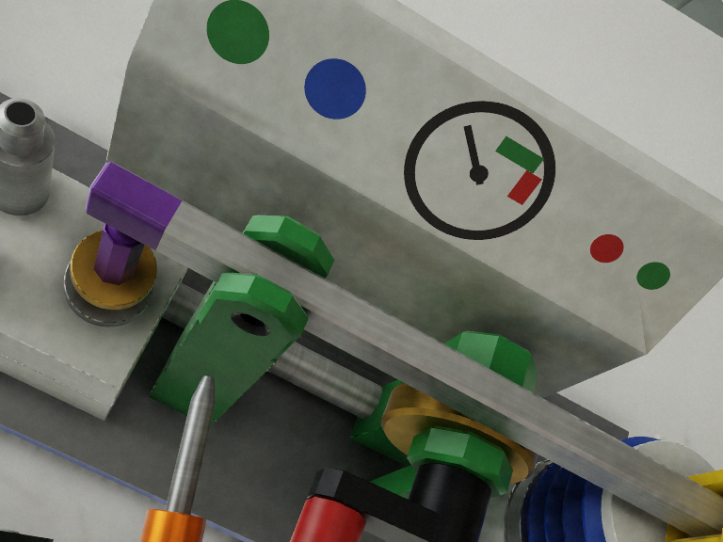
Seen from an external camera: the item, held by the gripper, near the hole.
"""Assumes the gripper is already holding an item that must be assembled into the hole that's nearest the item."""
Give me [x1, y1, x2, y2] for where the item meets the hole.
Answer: [100, 280, 330, 510]
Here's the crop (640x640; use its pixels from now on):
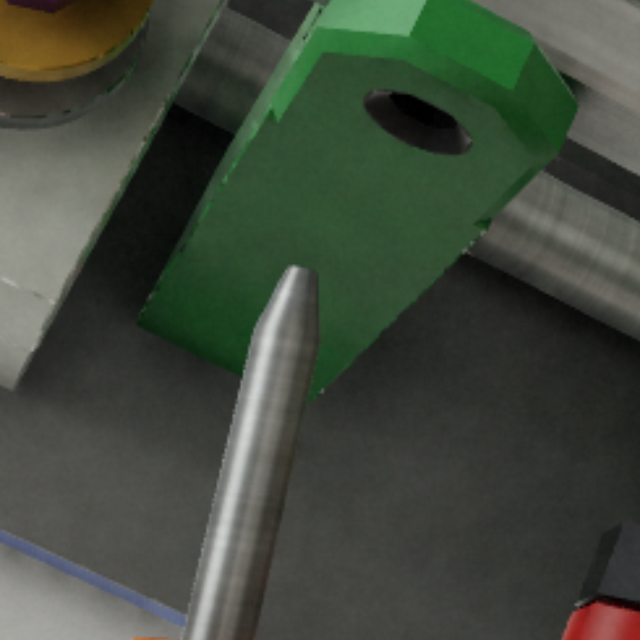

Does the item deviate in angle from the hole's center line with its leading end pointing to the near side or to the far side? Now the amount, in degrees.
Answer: 6 degrees to the near side

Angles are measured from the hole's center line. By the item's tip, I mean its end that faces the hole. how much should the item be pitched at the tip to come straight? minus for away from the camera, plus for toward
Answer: -6°

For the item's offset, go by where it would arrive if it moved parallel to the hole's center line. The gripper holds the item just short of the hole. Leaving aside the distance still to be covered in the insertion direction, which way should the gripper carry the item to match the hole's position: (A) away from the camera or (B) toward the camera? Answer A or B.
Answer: B

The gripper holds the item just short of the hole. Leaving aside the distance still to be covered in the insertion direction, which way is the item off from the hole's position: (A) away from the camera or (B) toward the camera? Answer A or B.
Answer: A

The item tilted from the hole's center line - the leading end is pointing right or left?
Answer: left

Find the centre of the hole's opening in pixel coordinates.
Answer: (417, 122)

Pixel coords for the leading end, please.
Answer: (302, 270)

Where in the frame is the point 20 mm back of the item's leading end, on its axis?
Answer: (251, 495)

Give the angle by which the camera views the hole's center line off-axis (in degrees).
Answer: 67

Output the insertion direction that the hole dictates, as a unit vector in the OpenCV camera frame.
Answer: [0.34, -0.80, 0.50]

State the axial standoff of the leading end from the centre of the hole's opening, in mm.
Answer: 13.9

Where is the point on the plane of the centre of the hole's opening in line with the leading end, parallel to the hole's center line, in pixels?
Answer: (367, 141)

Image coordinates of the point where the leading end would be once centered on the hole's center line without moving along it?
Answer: (351, 256)

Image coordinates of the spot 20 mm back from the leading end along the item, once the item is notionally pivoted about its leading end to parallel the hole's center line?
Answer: (200, 474)
